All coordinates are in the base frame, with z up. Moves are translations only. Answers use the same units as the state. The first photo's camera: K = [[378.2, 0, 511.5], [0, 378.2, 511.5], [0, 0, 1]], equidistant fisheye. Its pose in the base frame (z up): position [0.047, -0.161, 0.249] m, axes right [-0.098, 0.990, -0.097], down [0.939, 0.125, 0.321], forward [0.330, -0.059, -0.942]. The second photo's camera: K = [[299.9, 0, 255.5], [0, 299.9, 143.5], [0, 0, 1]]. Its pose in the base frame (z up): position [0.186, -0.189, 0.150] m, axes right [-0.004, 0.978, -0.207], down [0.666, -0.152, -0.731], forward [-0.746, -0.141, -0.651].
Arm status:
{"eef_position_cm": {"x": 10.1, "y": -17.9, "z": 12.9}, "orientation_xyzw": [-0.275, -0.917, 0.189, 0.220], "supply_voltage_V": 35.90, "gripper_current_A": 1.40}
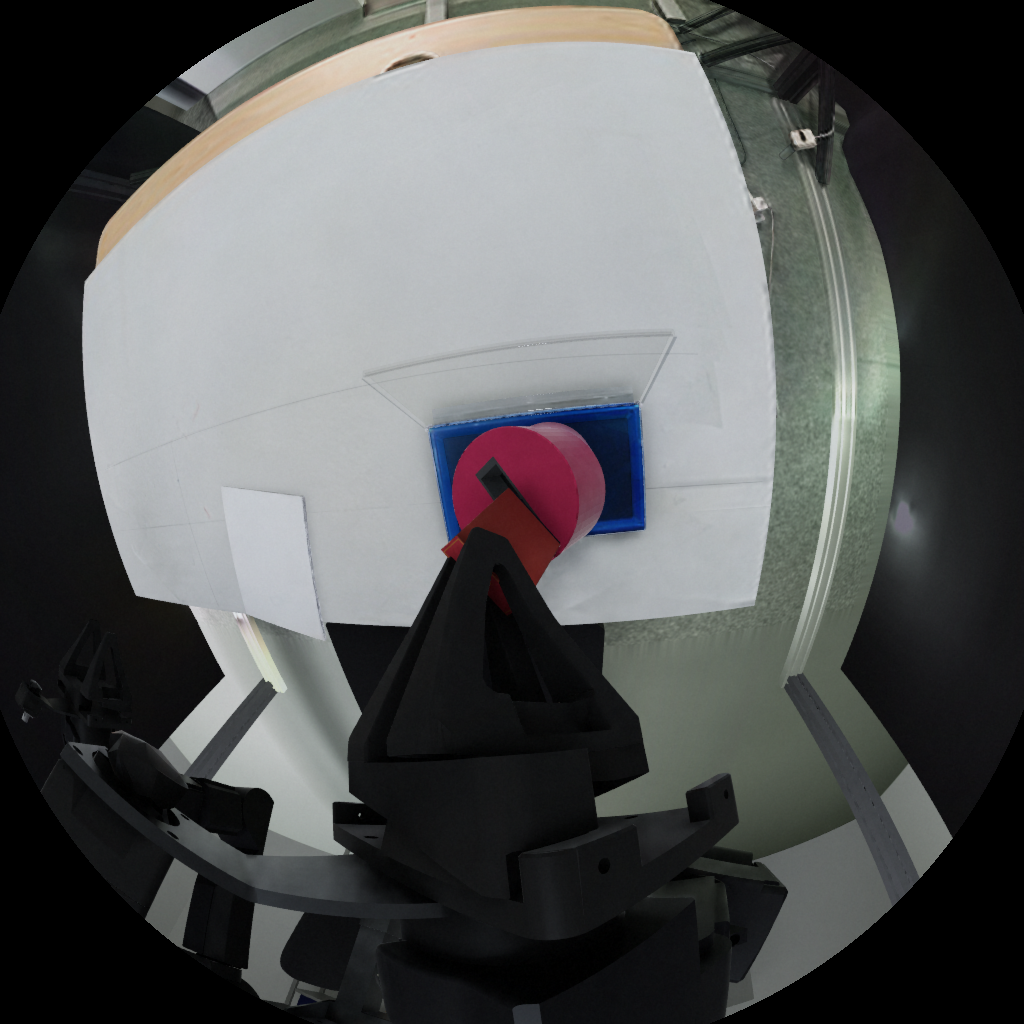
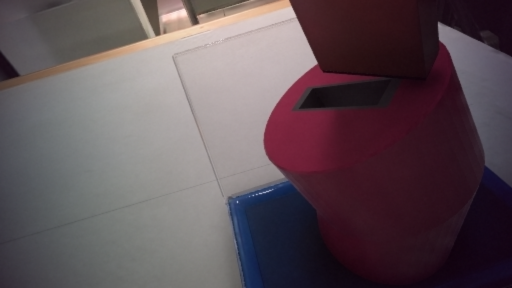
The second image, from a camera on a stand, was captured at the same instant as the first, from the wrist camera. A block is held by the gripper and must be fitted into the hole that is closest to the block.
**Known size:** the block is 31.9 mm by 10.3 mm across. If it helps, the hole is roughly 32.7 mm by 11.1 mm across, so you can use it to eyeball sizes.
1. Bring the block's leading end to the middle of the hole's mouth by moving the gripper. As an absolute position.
{"x": 9.7, "y": -18.9, "z": 11.7}

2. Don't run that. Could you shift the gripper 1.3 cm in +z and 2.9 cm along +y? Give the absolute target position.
{"x": 10.1, "y": -15.0, "z": 14.2}
